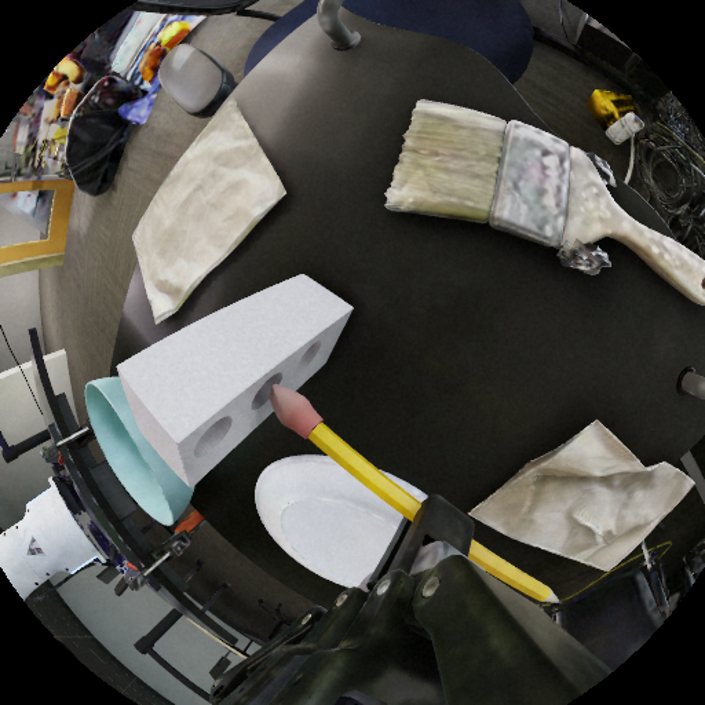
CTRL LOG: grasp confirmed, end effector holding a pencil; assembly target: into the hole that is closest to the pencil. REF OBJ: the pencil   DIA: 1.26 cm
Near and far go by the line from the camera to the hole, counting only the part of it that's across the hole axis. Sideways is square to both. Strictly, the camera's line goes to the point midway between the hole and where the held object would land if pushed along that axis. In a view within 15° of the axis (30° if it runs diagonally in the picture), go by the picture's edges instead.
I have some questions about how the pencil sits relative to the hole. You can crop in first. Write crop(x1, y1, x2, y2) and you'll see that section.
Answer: crop(210, 320, 370, 480)
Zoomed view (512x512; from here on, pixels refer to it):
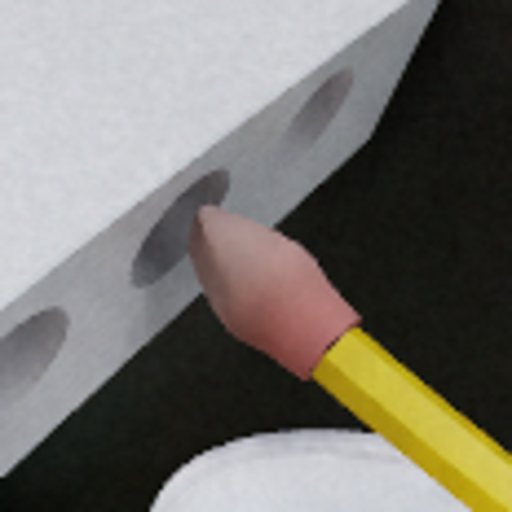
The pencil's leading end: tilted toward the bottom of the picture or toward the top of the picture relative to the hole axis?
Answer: up
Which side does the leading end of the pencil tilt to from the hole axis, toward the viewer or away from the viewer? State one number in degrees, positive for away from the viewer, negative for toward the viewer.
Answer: 3
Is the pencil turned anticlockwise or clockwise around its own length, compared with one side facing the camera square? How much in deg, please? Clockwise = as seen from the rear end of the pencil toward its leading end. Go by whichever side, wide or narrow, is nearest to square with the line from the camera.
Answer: 34 degrees clockwise
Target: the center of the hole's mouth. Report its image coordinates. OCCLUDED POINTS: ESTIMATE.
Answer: (181, 229)
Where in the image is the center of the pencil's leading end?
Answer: (195, 224)
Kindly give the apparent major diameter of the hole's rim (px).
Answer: 151
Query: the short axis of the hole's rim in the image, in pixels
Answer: 44
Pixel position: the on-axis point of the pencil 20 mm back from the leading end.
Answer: (324, 341)
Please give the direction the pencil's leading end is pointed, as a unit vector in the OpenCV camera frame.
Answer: [-0.76, -0.61, 0.21]
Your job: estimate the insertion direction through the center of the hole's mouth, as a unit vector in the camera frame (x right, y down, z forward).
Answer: [-0.80, -0.58, 0.13]
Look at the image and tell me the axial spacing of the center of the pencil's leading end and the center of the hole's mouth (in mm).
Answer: 1.4
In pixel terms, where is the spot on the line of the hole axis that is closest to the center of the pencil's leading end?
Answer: (190, 237)
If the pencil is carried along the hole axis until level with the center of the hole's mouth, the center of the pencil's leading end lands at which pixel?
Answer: (186, 216)
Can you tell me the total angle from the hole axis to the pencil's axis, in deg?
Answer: 5
